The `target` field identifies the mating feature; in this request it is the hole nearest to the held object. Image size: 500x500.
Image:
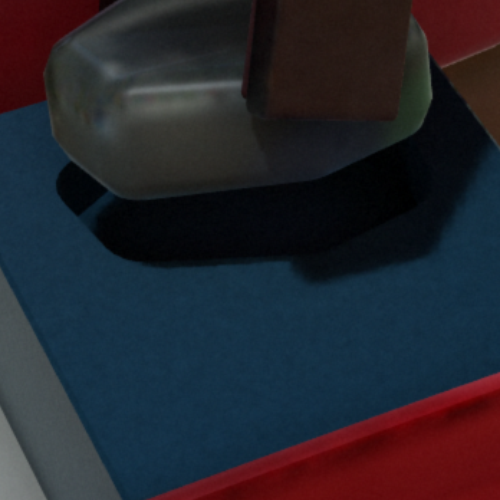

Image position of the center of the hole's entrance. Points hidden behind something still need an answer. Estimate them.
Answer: (243, 175)
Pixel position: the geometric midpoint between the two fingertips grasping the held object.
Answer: (239, 74)
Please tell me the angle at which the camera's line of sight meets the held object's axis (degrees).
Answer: 59
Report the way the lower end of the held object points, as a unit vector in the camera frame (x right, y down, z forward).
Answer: [0.14, 0.85, 0.51]
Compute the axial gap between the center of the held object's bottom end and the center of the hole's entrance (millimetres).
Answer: 11.1
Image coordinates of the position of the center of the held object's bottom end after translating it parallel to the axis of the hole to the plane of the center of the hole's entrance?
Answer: (247, 204)
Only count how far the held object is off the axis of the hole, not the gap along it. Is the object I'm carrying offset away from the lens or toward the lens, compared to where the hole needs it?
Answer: It's offset toward the lens.
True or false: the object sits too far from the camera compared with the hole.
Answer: False
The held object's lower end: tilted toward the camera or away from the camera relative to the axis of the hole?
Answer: Toward
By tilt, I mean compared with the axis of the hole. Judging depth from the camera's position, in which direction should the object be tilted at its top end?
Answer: Toward the camera's position
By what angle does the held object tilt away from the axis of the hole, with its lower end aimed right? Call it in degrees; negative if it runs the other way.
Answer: 5
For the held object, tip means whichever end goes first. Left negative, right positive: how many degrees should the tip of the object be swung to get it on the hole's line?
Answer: -5°
